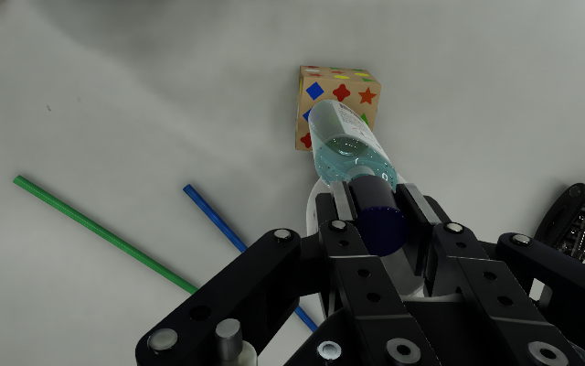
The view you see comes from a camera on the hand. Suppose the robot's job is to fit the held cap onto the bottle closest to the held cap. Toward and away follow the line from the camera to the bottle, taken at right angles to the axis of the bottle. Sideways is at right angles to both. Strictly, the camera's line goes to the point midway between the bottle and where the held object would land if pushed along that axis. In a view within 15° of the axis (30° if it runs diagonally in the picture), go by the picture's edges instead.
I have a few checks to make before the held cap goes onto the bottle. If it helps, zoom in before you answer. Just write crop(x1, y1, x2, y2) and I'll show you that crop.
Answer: crop(300, 130, 430, 260)
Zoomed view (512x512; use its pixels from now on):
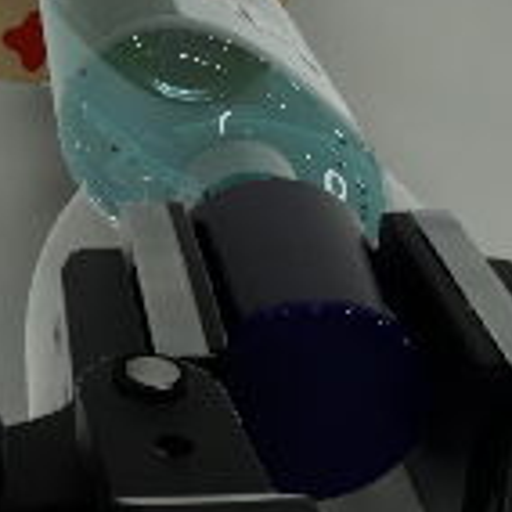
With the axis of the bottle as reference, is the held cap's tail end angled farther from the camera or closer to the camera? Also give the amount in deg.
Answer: farther, 4°
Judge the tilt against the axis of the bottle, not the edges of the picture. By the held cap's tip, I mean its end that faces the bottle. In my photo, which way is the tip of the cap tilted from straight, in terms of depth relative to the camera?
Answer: Toward the camera
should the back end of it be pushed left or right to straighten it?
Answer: right
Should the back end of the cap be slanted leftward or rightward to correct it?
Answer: It should be slanted rightward.
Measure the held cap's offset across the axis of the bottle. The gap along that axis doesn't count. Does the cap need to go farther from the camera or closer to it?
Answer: Farther from the camera, by 0.8 mm.
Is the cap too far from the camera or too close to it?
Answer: Too close to the camera, by 0.8 mm.
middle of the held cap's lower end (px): (264, 269)
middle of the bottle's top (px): (237, 196)
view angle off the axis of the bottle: 26°
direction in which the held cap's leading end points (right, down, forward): [0.00, -0.49, 0.87]
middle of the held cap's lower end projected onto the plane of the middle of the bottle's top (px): (233, 192)
